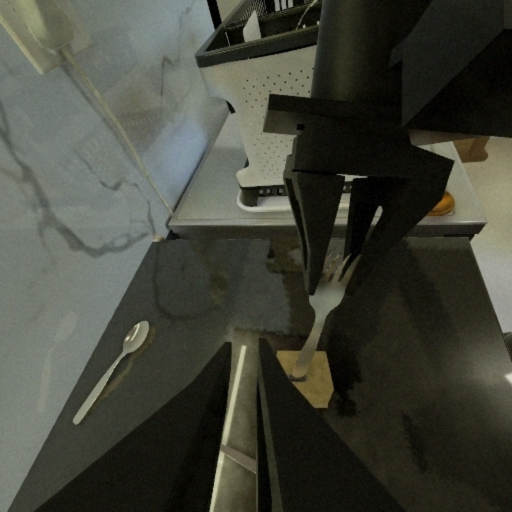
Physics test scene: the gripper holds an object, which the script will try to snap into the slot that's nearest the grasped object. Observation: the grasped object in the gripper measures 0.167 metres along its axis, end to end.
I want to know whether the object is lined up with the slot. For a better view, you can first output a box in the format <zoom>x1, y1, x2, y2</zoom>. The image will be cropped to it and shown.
<zoom>240, 310, 340, 410</zoom>
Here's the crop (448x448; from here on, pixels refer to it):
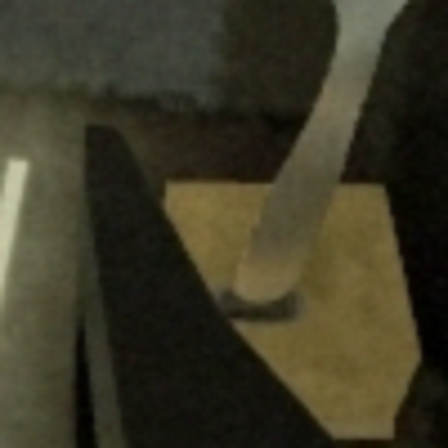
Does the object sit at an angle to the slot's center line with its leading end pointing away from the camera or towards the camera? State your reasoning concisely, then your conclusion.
If it were straight, the object would be seen about 27° from end-on
It's seen about 23° from end-on
Its rear end leans 27 - 23 = 4° towards the camera, so its leading end points away from the camera
Final answer: away
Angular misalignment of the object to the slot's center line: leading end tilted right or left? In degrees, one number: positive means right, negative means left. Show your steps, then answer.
Leading end at [256, 300]
50 mm back along its center line: [299, 200]
If it were straight, that would be at [283, 178]
The difference has a component of 19.6 px right
At about 5.37 px/mm, that's 19.6 / 5.37 = 3.6 mm
Its rear end leans asin(3.6 / 50) = 4° that way, so its leading end points left
Final answer: -4
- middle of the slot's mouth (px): [257, 304]
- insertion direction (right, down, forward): [0.00, 0.78, 0.63]
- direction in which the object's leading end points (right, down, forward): [-0.05, 0.72, 0.69]
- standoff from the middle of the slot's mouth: 2.2 mm
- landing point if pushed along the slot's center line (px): [255, 305]
